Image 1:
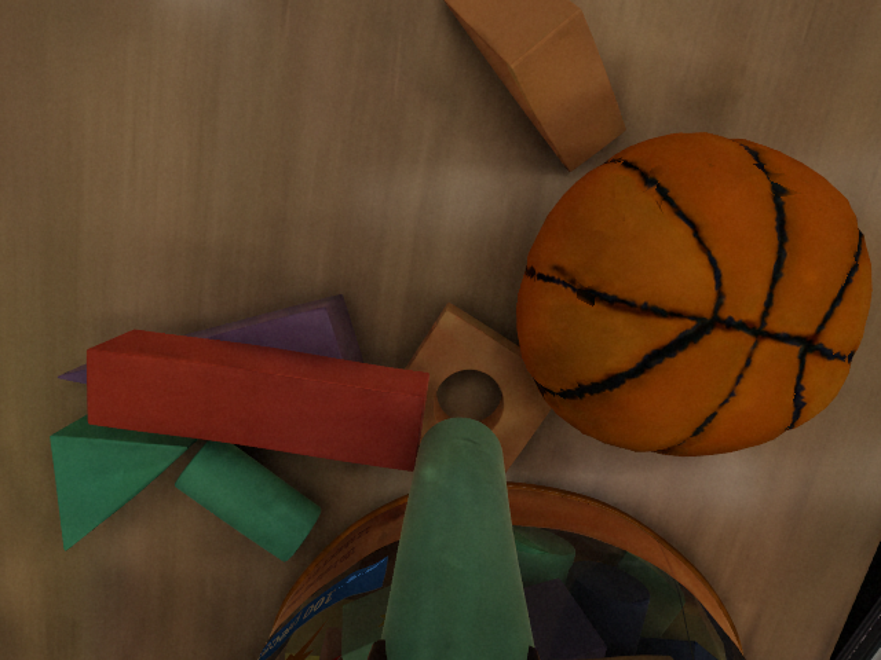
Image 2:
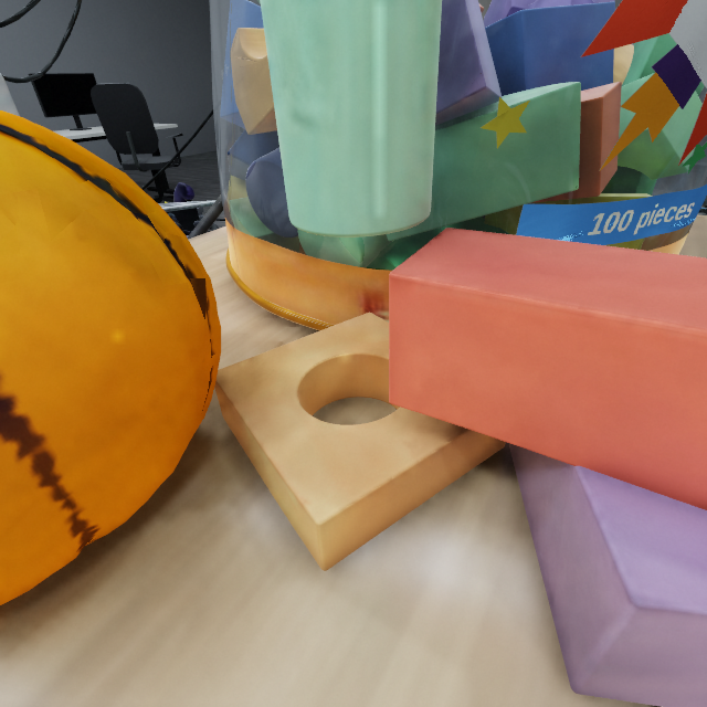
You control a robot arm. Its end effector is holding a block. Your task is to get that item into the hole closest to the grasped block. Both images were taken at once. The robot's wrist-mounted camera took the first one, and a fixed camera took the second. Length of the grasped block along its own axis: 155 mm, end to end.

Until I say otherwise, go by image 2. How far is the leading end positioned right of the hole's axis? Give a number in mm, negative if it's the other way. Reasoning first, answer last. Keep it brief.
Leading end at (359,215), hole at (354,385)
Gap along the axis ≈ 56.1 mm
Pushed straight in, it lands at (364,383)
Its miss has a component of 9.9 px right
Scale that way ≈ 2.94 px/mm
Offset = 9.9 / 2.94 = 3.4 mm
Final answer: 3.4
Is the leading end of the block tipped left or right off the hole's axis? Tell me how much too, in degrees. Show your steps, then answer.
Leading end at (359,215)
30 mm back along its center line: (353,80)
If it were straight, that would be at (356,79)
The difference has a component of 3.1 px left
At about 4.45 px/mm, that's 3.1 / 4.45 = 0.7 mm
Its rear end leans asin(0.7 / 30) = 1° that way, so its leading end points right
Final answer: right, 1°
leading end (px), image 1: (460,456)
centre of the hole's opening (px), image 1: (468,404)
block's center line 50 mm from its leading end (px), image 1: (459,519)
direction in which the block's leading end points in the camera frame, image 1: [0.04, -0.22, 0.97]
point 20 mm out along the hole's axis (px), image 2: (352,334)
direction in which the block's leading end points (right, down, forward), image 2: [0.06, 0.83, 0.56]
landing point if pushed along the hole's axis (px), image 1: (462,408)
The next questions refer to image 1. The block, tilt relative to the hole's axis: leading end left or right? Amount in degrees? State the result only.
left, 1°
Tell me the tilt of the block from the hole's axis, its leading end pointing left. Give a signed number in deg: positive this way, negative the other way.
1
